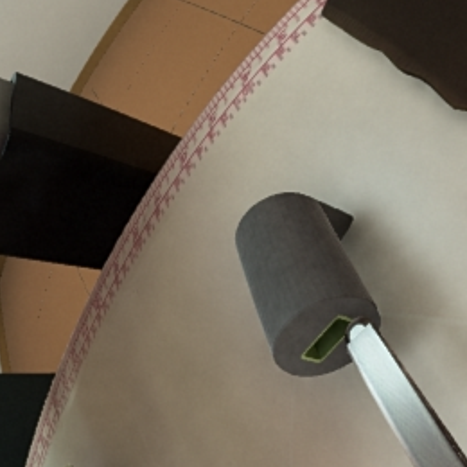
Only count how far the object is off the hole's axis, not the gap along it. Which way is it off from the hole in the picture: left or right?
Right
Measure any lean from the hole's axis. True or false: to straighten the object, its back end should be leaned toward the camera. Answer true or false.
true
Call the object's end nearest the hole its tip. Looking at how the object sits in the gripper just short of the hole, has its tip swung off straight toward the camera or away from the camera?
Its tip has swung 8.3° toward the camera.
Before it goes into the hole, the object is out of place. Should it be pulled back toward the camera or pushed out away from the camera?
Pushed out
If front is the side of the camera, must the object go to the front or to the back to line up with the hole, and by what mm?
To the back, 4 mm.
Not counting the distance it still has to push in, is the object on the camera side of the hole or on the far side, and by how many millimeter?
On the camera side, 4 mm.
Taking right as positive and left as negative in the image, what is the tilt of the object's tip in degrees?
-3.6°
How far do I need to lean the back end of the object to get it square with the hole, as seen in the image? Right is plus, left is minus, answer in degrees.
-3.6°
